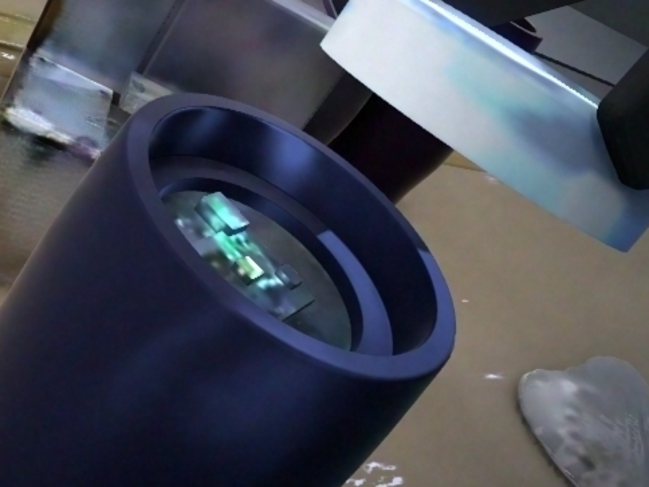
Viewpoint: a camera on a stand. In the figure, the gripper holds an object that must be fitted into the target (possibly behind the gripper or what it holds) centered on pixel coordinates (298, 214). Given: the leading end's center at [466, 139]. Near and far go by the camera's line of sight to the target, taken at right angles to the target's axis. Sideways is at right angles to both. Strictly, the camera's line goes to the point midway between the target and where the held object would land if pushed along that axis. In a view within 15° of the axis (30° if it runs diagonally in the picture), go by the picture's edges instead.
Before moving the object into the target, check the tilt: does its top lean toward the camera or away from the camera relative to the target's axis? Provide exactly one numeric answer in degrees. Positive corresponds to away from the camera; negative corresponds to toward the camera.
+12

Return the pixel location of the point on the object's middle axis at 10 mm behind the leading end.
[502, 91]

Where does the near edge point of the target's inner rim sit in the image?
[229, 283]

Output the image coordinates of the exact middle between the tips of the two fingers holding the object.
[480, 72]

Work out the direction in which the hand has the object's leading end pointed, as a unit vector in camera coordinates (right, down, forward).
[-0.53, 0.81, 0.26]

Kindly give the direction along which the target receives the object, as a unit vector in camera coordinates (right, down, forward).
[-0.50, 0.73, 0.46]

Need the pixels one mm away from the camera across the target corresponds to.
2.5

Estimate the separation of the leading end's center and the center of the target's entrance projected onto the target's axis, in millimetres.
28.9

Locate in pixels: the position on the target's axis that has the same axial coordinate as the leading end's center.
[392, 95]

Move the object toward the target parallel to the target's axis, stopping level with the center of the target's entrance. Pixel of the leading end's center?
[366, 253]

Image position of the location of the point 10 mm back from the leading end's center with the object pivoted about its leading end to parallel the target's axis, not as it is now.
[505, 94]
